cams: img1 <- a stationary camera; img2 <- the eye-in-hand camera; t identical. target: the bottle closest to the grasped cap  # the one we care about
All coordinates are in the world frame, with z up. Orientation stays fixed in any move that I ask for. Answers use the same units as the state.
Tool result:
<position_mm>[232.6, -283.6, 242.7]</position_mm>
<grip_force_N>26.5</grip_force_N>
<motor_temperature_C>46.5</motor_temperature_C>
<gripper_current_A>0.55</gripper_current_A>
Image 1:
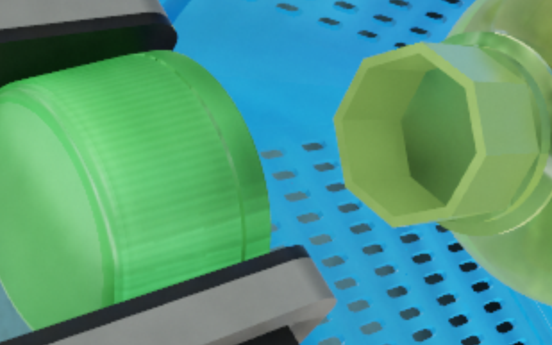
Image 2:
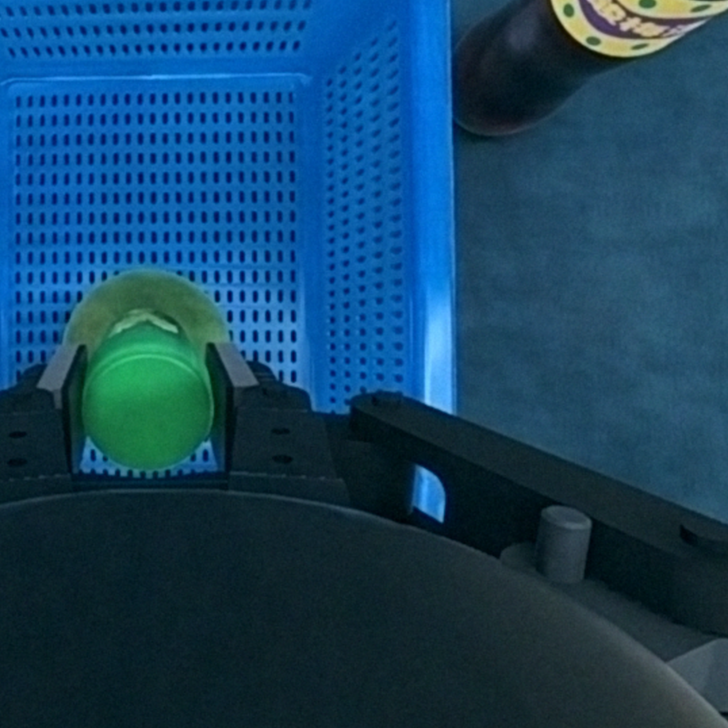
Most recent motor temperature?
46.5 C
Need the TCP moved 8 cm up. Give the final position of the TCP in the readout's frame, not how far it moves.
[232.6, -283.6, 322.7]
